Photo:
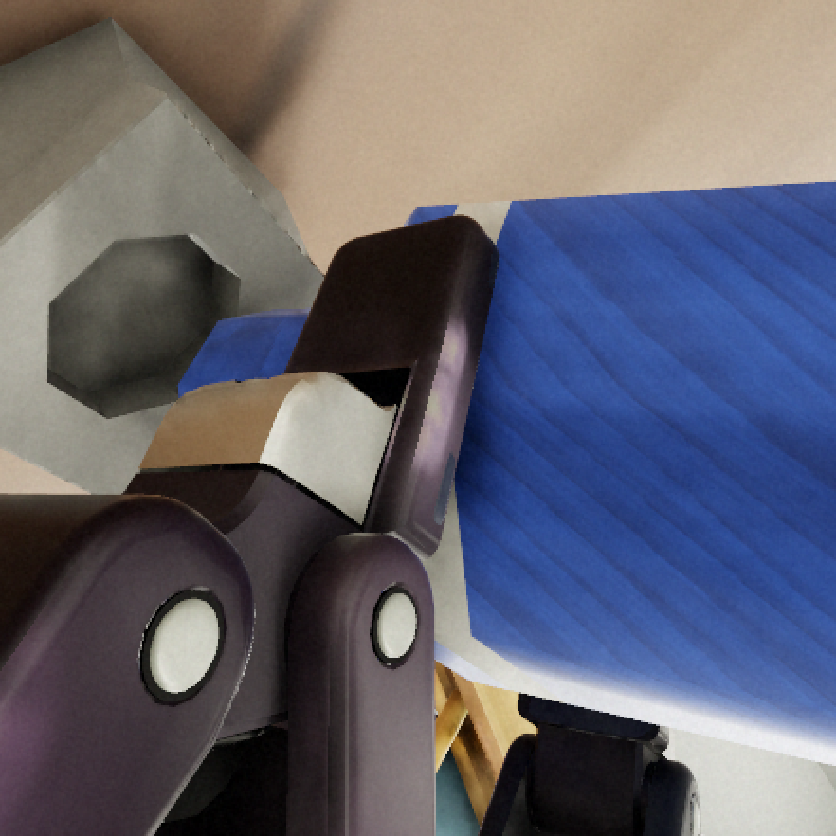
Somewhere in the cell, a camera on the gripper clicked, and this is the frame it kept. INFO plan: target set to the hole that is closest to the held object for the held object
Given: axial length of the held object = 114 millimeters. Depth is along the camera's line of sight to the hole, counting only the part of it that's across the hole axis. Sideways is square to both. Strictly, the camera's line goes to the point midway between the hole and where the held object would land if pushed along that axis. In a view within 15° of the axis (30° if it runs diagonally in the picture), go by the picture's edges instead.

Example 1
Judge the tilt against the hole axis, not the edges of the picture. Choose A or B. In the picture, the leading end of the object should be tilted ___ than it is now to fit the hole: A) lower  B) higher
B
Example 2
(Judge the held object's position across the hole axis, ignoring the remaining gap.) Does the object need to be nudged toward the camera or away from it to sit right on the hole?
Toward it
